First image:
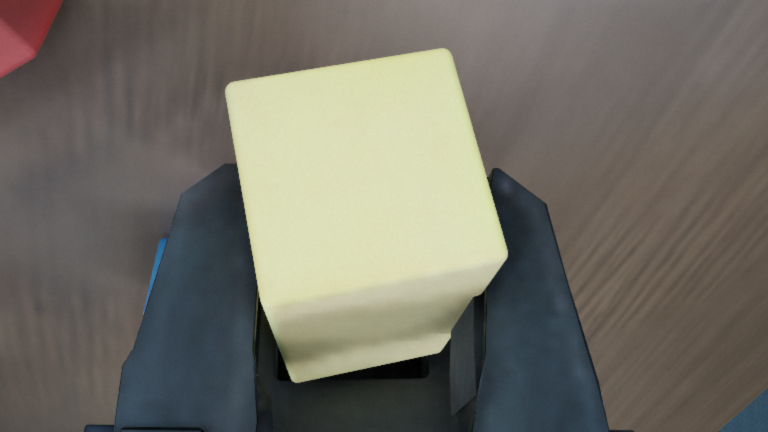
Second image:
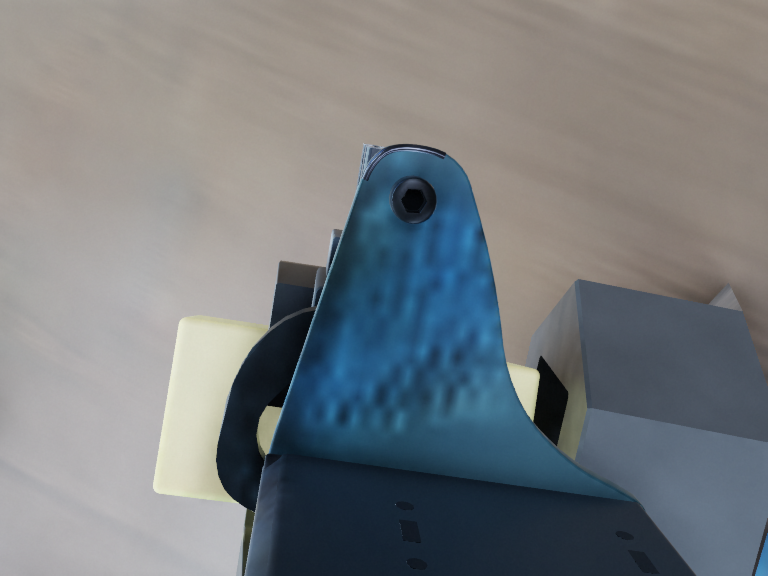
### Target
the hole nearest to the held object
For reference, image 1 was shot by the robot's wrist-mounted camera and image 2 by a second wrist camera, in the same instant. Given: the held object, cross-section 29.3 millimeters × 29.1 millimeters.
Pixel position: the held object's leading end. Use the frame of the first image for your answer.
(352, 294)
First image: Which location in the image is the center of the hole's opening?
(351, 305)
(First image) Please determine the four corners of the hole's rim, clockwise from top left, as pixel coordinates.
(278, 237), (420, 237), (429, 378), (274, 380)
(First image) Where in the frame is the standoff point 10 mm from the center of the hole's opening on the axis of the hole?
(353, 287)
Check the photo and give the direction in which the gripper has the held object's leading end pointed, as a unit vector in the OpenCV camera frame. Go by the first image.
[-0.06, 0.34, 0.94]
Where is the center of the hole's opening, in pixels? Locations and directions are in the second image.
(535, 448)
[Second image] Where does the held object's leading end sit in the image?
(508, 441)
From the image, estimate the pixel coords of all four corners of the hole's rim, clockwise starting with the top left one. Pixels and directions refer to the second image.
(540, 354), (569, 393), (530, 557), (508, 492)
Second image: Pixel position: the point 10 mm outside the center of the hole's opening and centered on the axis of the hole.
(483, 438)
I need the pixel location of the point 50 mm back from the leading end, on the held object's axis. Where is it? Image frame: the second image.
(240, 404)
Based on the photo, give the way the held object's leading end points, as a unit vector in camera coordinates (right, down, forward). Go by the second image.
[0.98, 0.15, 0.12]
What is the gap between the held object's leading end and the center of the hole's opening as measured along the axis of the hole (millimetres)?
5.3 mm
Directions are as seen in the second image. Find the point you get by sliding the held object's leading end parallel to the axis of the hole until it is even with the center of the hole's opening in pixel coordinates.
(535, 447)
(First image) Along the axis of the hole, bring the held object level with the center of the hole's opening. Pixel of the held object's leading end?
(351, 303)
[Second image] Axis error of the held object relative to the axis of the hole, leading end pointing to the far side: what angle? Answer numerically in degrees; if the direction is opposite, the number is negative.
5.4
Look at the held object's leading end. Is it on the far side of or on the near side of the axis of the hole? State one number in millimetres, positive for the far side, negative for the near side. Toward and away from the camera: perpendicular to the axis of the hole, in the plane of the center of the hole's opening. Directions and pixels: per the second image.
0.3
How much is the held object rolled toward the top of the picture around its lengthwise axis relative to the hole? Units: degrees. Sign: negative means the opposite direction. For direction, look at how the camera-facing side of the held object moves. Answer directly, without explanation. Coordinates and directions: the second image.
10.7
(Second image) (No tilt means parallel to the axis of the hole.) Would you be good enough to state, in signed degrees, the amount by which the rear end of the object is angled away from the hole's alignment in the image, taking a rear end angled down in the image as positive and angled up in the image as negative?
+3.0°
